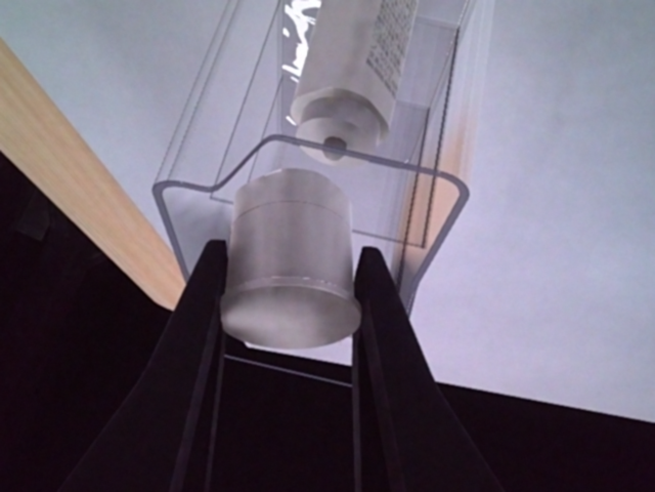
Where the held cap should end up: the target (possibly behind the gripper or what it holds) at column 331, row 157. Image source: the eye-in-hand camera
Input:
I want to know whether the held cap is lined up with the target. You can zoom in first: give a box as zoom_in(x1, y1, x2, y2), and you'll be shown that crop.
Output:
zoom_in(170, 40, 460, 330)
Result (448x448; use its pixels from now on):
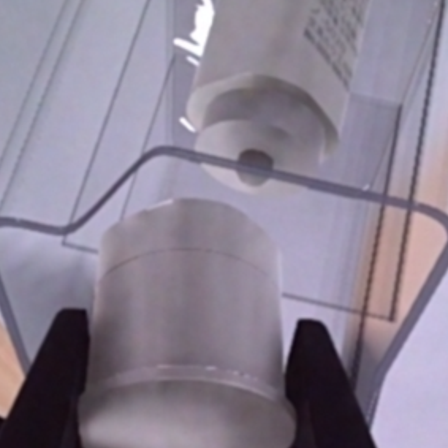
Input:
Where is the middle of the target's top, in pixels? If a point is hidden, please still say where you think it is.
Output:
[250, 181]
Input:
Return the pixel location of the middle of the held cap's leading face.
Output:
[190, 256]
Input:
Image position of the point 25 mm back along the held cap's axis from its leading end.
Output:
[184, 424]
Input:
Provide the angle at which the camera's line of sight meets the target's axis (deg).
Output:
57°
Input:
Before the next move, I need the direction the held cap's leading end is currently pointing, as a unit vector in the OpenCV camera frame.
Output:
[0.00, -0.84, 0.54]
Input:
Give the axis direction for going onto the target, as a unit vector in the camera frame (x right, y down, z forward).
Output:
[0.22, -0.88, 0.42]
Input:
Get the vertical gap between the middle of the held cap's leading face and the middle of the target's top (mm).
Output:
19.1 mm
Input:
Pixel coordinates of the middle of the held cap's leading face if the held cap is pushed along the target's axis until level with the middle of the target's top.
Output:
[222, 141]
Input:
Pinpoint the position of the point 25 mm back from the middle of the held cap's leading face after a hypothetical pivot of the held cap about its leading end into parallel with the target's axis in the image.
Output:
[141, 430]
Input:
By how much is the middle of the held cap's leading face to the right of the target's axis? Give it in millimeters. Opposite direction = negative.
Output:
-5.5
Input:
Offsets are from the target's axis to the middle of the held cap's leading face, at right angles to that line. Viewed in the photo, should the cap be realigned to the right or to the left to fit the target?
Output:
Right
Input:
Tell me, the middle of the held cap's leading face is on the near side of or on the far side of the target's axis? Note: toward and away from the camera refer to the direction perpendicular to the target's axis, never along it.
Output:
Near side
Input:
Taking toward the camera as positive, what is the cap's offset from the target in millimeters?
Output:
7.9 mm
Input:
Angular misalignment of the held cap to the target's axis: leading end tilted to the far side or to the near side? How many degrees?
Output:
Far side, 9°
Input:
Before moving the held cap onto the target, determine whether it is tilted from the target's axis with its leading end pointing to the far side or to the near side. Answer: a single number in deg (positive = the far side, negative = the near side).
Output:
9
